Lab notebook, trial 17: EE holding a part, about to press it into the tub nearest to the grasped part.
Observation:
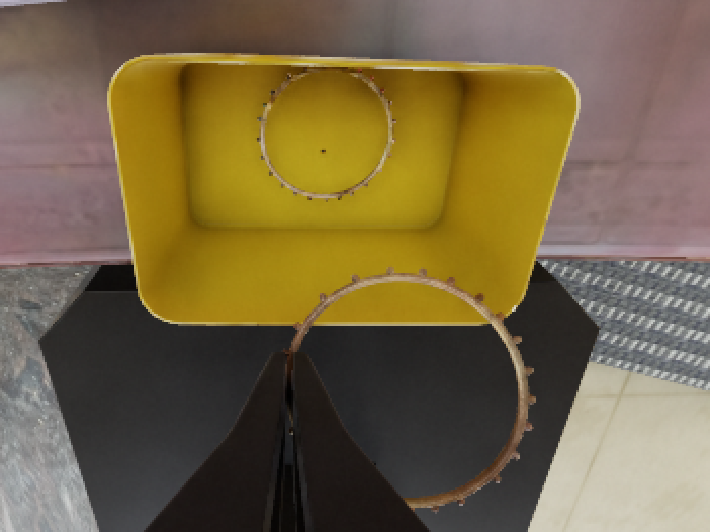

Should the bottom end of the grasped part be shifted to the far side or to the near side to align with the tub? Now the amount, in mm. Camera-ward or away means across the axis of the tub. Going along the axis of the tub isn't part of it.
28.7 mm to the near side
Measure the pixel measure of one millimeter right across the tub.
3.4
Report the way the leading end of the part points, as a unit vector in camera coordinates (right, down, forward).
[0.19, -0.05, 0.98]
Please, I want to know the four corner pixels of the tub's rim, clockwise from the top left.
(107, 59), (586, 71), (512, 321), (144, 319)
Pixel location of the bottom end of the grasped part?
(400, 388)
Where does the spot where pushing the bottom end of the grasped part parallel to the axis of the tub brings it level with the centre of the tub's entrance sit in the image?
(366, 286)
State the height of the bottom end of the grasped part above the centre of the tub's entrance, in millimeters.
45.4
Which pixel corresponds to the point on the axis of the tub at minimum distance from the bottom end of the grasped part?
(366, 292)
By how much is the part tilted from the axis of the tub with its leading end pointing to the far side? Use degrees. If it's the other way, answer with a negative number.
27
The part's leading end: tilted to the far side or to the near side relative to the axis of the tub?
far side
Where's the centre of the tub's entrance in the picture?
(339, 209)
